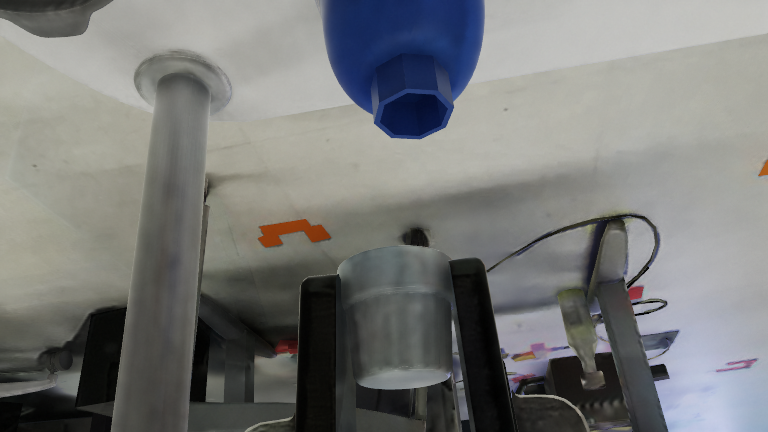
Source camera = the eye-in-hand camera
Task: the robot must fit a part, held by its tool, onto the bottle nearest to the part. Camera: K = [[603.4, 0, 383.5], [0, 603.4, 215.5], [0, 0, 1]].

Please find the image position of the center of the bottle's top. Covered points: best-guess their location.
[413, 115]
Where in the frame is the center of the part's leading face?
[395, 268]
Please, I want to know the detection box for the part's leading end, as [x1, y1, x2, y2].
[337, 243, 453, 288]
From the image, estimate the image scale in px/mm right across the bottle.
4.2
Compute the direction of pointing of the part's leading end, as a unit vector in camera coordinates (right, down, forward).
[-0.07, -0.89, 0.45]
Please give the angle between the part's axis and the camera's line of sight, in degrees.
68
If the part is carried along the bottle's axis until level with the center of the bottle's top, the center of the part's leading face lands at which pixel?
[382, 124]
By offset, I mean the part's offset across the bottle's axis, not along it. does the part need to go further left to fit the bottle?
no
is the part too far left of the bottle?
yes
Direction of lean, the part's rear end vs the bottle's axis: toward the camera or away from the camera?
Away
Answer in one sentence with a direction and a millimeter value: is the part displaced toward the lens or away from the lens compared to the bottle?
It is displaced 1.9 mm away from the lens.
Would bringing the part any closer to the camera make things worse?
No
